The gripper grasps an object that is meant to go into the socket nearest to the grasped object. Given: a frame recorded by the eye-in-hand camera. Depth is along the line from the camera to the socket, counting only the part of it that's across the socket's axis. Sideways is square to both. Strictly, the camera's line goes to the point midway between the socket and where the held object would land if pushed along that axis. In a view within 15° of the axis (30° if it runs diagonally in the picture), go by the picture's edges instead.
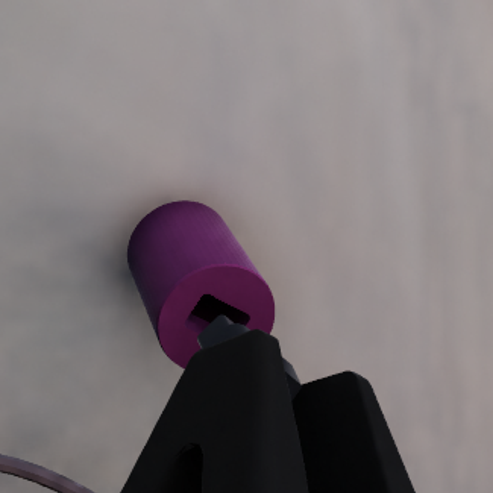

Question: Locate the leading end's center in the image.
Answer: [226, 340]

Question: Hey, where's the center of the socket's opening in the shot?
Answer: [217, 320]

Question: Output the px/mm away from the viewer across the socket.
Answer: 5.2

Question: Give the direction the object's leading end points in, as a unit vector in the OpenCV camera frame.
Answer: [-0.24, -0.34, 0.91]

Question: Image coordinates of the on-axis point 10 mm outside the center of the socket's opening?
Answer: [235, 354]

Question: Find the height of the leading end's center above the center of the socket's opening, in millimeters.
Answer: 14 mm

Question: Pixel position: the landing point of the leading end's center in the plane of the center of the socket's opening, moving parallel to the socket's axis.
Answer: [203, 296]

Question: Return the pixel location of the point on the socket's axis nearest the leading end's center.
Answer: [242, 367]

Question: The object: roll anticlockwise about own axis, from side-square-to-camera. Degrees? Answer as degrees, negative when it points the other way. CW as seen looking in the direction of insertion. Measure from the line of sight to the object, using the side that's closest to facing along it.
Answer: 19

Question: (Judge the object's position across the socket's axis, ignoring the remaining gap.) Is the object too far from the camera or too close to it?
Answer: Too close to the camera, by 5 mm.

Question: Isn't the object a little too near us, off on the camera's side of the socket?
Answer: Yes

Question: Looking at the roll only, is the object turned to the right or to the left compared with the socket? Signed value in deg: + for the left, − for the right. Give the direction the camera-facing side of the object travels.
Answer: -12

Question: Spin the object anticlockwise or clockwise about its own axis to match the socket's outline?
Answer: Anticlockwise

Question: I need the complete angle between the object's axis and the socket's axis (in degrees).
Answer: 3 degrees
